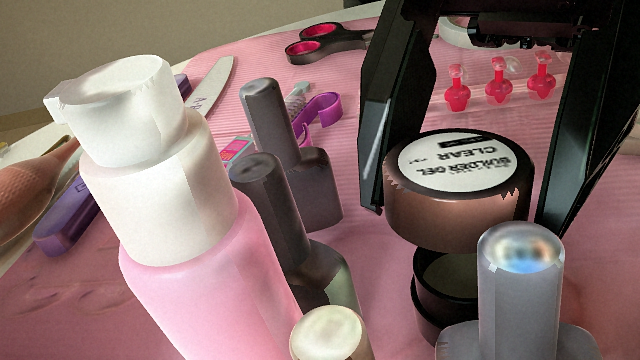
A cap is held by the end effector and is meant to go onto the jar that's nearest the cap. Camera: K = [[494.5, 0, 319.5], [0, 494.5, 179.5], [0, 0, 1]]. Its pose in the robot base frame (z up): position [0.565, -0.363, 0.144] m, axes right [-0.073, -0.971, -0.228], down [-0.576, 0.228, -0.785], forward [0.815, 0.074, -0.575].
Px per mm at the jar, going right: 3.4
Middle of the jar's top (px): (466, 259)
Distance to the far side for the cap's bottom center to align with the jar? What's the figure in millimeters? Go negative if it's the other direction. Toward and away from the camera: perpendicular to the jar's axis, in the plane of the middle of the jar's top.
6.2
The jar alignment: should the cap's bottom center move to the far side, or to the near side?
Far side
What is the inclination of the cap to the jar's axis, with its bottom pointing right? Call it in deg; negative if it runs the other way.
-5
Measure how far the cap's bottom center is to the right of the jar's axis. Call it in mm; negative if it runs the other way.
-2.1
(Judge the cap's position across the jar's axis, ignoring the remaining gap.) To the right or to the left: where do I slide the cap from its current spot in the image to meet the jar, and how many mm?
To the right, 2.1 mm
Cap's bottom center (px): (453, 209)
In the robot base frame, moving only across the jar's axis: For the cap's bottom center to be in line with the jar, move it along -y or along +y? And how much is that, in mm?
3.5 mm -y
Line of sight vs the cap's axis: 54°
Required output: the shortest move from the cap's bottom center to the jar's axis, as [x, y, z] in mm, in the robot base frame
[5.6, -3.5, 0.0]
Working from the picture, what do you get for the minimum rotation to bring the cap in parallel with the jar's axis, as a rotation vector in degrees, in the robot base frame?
[-6, -4, 0]
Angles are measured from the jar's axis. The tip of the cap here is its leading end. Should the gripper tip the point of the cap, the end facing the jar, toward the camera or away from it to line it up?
Away from it
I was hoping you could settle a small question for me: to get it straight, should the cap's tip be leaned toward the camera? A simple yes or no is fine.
No
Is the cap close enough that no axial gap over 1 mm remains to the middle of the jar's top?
No
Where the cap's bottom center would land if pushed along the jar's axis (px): (460, 275)
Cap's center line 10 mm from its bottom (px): (454, 177)
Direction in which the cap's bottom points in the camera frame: [0.12, 0.84, 0.53]
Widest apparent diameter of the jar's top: 111 px
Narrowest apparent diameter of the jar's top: 79 px
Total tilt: 7°
